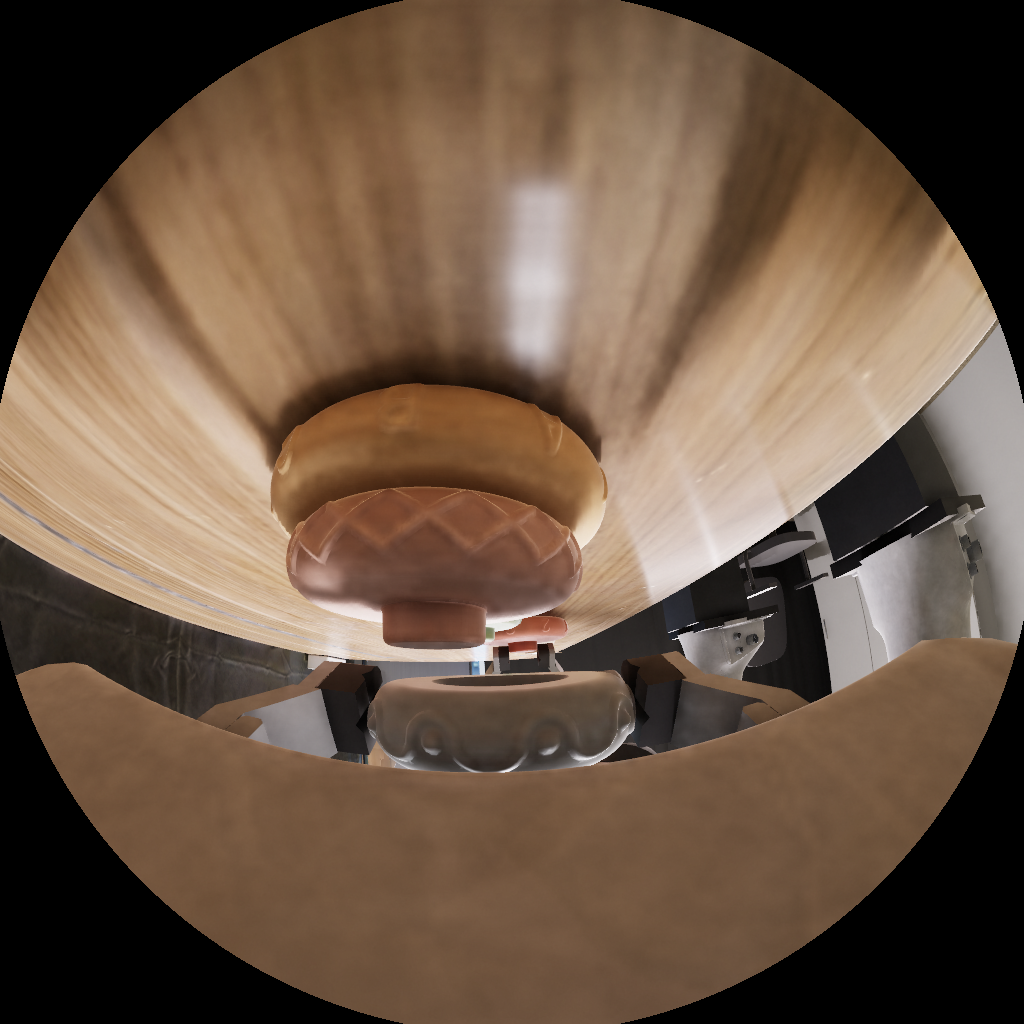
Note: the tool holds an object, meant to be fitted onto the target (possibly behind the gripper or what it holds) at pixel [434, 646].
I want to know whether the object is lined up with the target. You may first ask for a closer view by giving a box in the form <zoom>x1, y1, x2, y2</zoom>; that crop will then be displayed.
<zoom>320, 500, 670, 850</zoom>
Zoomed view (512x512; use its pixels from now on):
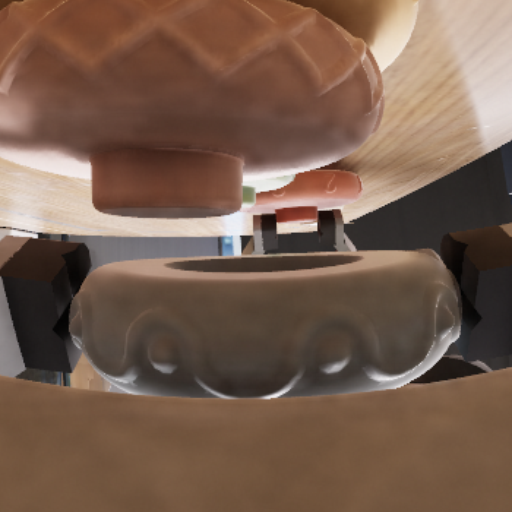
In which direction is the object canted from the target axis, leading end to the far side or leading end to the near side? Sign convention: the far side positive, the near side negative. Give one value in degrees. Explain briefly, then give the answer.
Leading end at (263, 263)
20 mm back along its center line: (269, 378)
If it were straight, that would be at (271, 380)
The difference has a component of 2.0 px to the far side
At about 1.44 px/mm, that's 2.0 / 1.44 = 1.4 mm
Its rear end leans asin(1.4 / 20) = 4° that way, so its leading end points to the near side
So: -4
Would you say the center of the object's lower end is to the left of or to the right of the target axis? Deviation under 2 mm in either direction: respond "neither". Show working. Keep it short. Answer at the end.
Leading end at (263, 263), target at (167, 213)
Gap along the axis ≈ 8.9 mm
Pushed straight on, it lands at (260, 209)
Its miss has a component of 93.8 px right
Scale that way ≈ 5.99 px/mm
Offset = 93.8 / 5.99 = 15.7 mm
So: Right
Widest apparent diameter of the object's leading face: 348 px
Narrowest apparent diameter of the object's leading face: 31 px
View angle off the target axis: 85°
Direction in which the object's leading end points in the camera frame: [-0.05, -0.93, 0.38]
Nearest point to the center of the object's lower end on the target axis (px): (168, 265)
